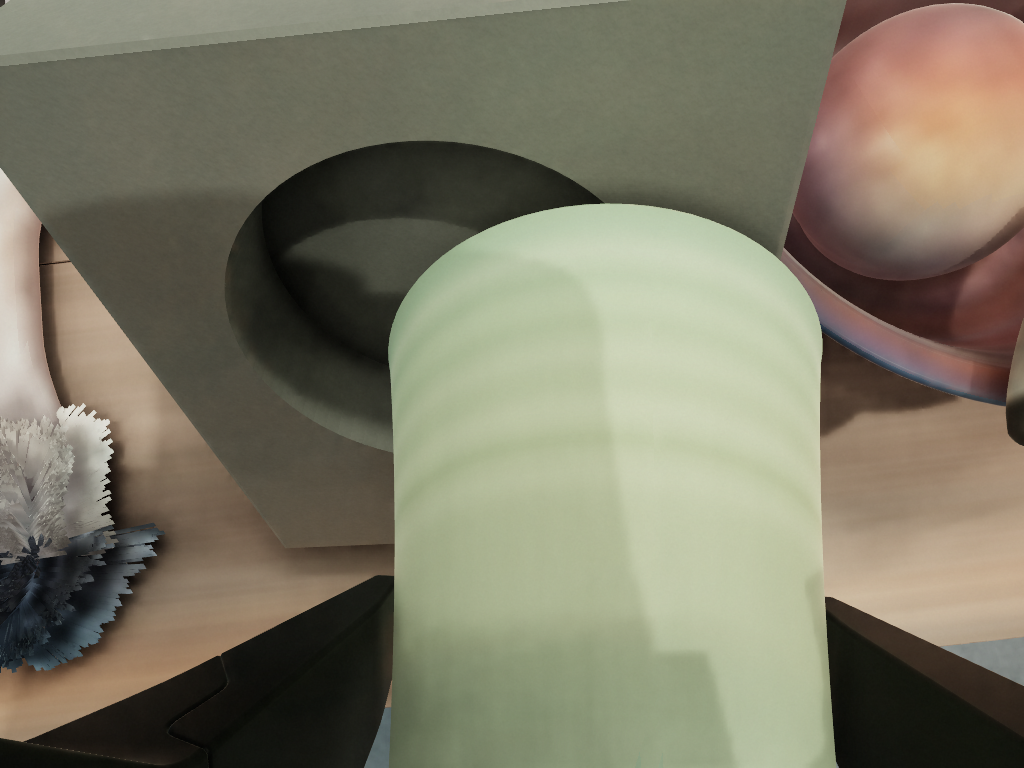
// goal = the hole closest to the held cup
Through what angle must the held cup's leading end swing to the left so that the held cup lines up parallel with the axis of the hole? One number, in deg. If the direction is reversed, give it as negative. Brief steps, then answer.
Leading end at (596, 378)
50 mm back along its center line: (601, 642)
If it were straight, that would be at (624, 641)
The difference has a component of 22.5 px to the left
At about 7.03 px/mm, that's 22.5 / 7.03 = 3.2 mm
Its tail end leans asin(3.2 / 50) = 4° that way, so its leading end points to the right
So: +4
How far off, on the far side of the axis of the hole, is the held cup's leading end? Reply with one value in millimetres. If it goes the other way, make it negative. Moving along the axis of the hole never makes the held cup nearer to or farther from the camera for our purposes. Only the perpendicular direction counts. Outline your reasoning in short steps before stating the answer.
Leading end at (596, 378), hole at (446, 338)
Gap along the axis ≈ 5.1 mm
Pushed straight in, it lands at (594, 359)
Its miss has a component of 21.6 px further from the camera
Scale that way ≈ 3.61 px/mm
Offset = 21.6 / 3.61 = 6.0 mm
So: +6.0
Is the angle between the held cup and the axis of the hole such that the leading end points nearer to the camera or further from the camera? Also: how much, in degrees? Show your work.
If it were straight, the held cup would be seen about 49° from end-on
It's seen about 49° from end-on
Its tail end leans 49 - 49 = 0°
So: 0°
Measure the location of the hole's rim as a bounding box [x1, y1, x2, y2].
[225, 142, 661, 459]
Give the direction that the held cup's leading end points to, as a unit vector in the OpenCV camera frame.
[0.07, -0.76, 0.65]
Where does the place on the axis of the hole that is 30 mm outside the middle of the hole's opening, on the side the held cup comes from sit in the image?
(433, 470)
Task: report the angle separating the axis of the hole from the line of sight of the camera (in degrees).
45
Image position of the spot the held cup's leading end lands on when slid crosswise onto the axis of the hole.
(444, 358)
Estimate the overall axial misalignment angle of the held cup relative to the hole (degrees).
4
